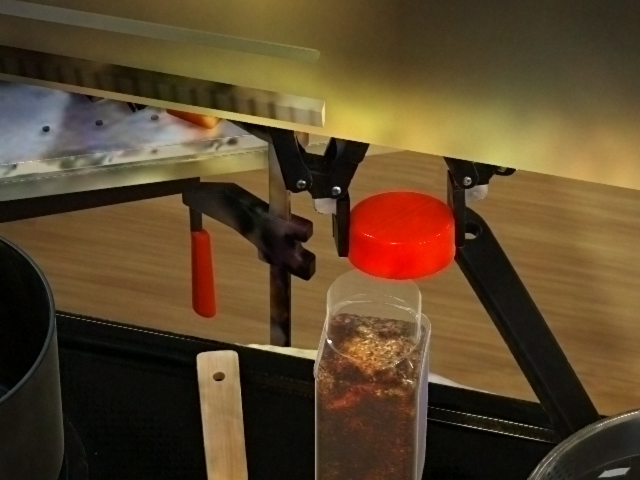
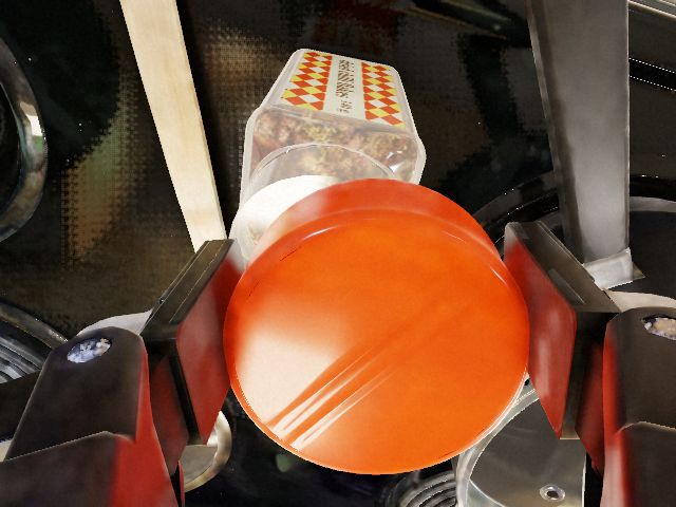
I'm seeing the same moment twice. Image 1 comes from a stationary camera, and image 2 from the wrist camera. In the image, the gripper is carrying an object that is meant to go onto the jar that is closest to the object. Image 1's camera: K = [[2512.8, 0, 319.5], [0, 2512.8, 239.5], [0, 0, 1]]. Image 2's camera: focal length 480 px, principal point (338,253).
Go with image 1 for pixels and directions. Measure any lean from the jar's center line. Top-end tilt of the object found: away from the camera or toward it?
The top end is tilted 11° away from the camera.
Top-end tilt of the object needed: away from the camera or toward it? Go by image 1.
The top end needs tilting 11° toward the camera.
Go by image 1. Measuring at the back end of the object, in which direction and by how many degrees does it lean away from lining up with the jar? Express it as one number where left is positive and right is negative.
+2°
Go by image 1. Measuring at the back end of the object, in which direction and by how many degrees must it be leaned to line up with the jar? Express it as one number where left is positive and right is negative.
-2°
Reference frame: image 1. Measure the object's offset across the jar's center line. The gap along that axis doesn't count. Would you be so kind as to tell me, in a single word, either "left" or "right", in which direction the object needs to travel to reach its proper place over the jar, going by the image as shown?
left
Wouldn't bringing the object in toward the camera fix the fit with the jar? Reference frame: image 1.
Yes
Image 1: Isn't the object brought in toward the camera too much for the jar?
No
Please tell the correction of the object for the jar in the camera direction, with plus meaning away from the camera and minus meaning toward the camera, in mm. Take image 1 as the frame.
-7.5 mm
